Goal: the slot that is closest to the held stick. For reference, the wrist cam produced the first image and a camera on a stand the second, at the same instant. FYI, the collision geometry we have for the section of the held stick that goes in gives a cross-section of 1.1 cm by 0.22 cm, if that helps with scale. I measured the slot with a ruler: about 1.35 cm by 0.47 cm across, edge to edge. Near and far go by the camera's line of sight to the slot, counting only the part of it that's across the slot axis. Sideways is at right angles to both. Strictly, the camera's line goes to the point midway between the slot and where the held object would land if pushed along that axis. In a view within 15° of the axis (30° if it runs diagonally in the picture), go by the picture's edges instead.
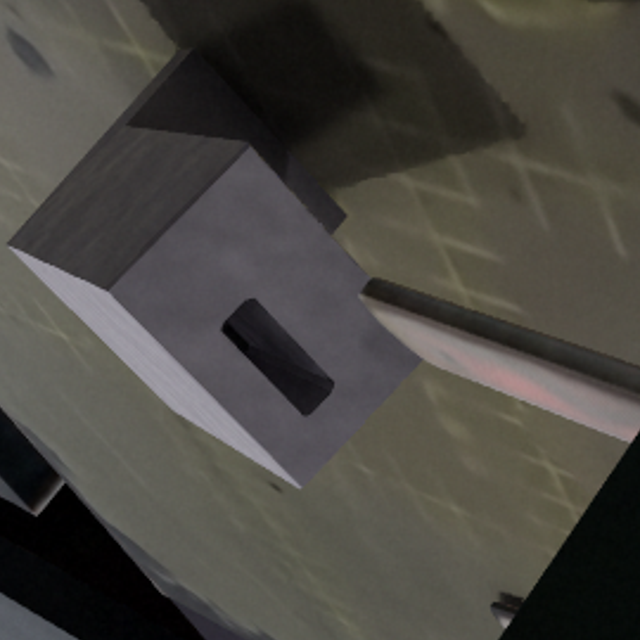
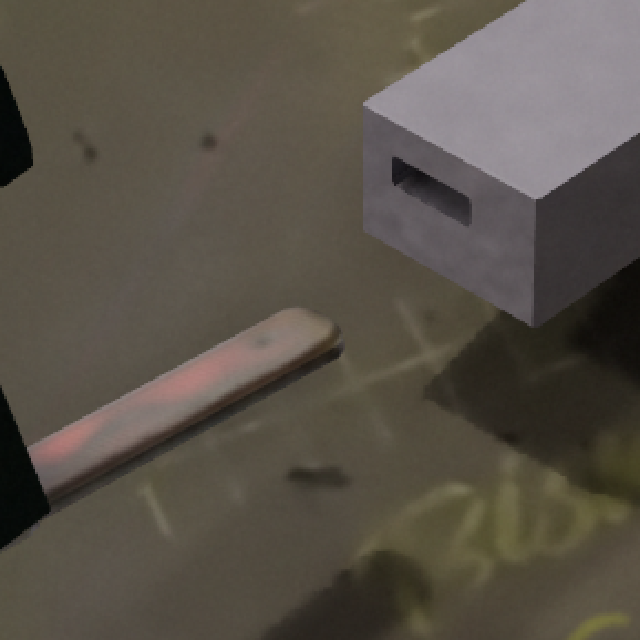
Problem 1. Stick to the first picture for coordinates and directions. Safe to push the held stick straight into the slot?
Not yet. Tilt the held stick's back end 9° closer to the camera, pivoting on its leading end. Twist it 5° clockwise, as seen from its back end. Shift the held stick 7 mm down in the image. Then guide it straight in.
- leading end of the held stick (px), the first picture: (388, 315)
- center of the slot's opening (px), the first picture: (279, 357)
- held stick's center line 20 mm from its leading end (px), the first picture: (517, 363)
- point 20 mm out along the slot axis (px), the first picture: (353, 390)
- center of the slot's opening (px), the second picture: (431, 191)
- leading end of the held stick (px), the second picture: (331, 323)
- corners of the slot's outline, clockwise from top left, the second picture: (391, 154), (471, 198), (470, 228), (391, 184)
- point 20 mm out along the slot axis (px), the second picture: (321, 262)
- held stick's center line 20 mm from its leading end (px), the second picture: (200, 393)
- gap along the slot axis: 22 mm
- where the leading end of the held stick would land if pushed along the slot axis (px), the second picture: (449, 244)
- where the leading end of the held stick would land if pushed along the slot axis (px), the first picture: (303, 287)
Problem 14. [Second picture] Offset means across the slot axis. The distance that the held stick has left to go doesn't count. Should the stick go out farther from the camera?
No
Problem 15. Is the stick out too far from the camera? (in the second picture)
Yes
